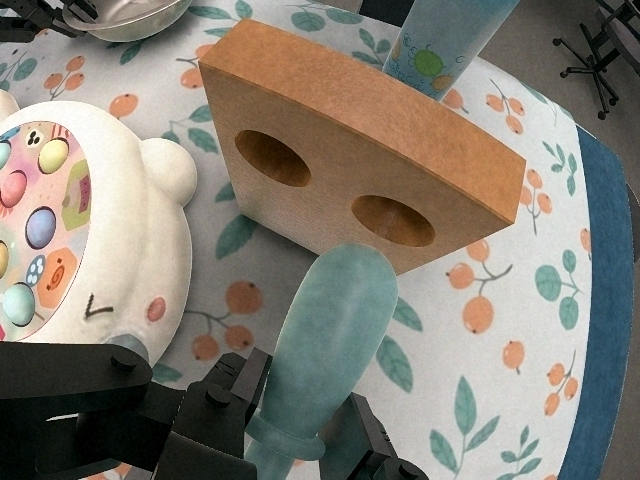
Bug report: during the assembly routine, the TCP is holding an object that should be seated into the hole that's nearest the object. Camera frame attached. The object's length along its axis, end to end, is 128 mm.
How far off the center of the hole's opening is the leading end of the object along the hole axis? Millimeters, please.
12.4 mm

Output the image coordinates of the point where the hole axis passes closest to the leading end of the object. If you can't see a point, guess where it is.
(378, 253)

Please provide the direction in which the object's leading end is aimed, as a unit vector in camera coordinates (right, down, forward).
[0.43, -0.83, 0.35]

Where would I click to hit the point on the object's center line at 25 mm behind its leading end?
(339, 316)

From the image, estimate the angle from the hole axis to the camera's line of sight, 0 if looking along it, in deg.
66 deg

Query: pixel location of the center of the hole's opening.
(392, 223)

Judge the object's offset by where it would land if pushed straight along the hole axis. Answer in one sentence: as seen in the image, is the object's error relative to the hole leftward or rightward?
Its error is leftward.

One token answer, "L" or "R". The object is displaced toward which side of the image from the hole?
L

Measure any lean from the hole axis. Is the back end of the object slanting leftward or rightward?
It slants rightward.

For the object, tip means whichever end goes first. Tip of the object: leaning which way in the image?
Left

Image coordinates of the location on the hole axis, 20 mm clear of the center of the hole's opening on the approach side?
(369, 273)

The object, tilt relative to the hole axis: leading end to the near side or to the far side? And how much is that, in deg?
far side, 4 deg

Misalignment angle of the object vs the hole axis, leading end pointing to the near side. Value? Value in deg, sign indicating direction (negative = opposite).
-4

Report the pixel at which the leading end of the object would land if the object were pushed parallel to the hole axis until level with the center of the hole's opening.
(383, 219)

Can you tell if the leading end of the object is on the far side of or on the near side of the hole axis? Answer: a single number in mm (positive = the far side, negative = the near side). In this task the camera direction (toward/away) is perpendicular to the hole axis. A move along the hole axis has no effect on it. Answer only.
-0.2
